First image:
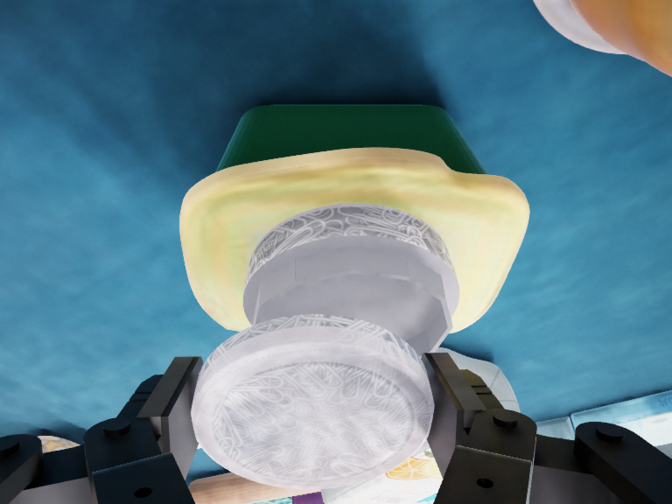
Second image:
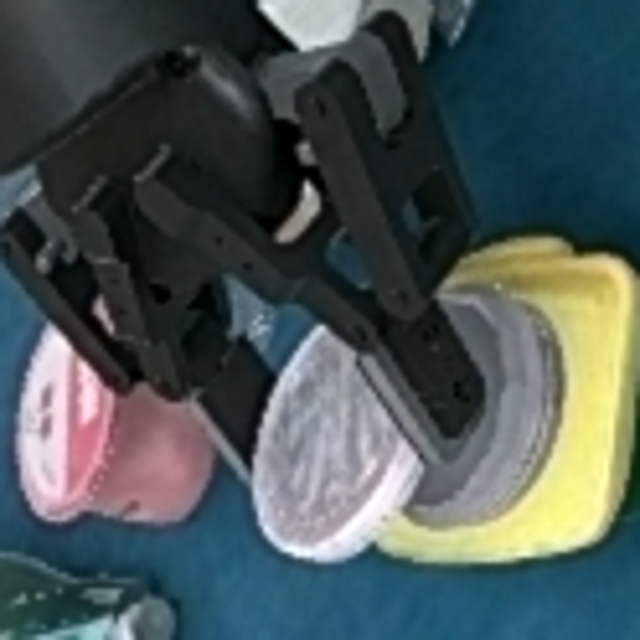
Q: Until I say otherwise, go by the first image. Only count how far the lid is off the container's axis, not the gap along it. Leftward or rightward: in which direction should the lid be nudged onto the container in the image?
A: Rightward
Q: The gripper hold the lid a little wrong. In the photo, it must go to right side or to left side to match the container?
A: Right side
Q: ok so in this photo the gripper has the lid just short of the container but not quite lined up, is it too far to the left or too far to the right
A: too far to the left
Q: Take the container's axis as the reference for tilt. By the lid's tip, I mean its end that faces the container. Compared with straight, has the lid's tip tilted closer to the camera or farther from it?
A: Farther from the camera.
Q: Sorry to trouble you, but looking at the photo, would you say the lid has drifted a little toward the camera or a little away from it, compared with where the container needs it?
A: away
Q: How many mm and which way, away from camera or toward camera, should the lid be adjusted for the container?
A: 6.7 mm toward the camera.
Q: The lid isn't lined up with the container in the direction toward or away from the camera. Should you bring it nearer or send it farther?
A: Nearer
